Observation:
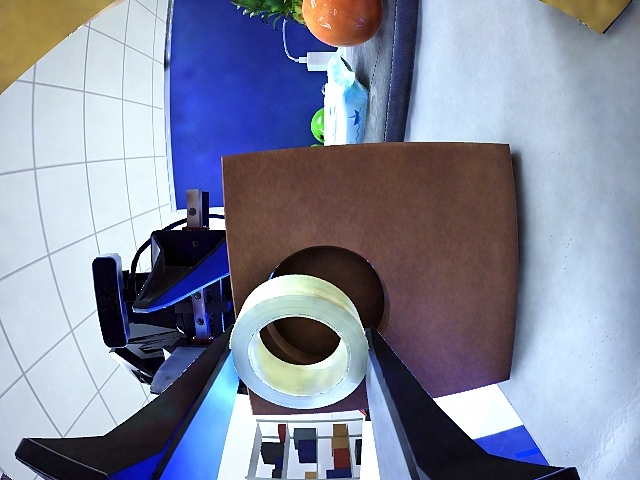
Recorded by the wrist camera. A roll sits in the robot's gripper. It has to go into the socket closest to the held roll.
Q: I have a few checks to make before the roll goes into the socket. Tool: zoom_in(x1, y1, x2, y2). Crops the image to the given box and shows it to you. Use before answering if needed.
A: zoom_in(200, 160, 470, 430)
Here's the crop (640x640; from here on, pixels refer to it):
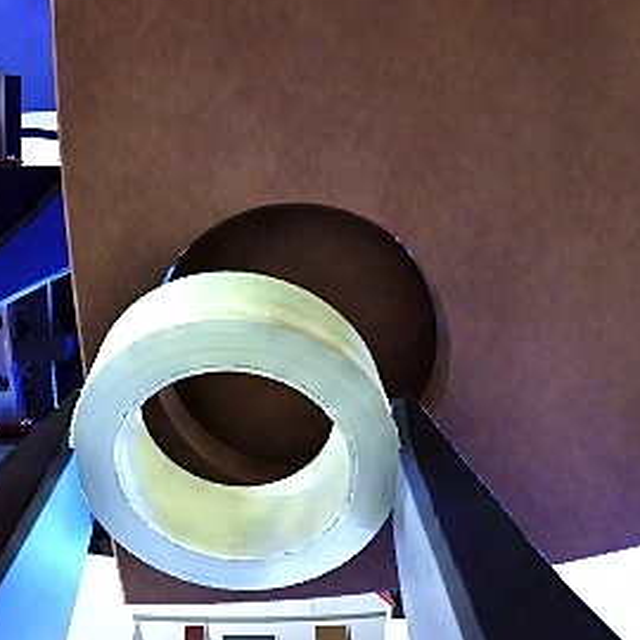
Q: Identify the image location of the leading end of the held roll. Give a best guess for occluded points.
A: [237, 406]
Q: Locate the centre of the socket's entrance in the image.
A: [300, 355]
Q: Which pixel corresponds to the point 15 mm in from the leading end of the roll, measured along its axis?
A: [232, 460]
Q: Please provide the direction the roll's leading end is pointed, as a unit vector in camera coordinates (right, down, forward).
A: [-0.02, -0.23, 0.97]
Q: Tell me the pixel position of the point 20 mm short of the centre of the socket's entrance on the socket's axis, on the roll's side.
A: [304, 396]
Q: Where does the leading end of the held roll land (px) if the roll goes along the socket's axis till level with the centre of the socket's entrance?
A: [238, 397]
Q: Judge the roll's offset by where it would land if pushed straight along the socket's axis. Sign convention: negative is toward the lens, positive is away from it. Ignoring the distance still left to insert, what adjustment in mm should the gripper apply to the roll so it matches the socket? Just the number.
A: -8
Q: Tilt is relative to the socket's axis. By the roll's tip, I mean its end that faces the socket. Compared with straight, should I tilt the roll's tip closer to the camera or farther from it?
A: Farther from the camera.
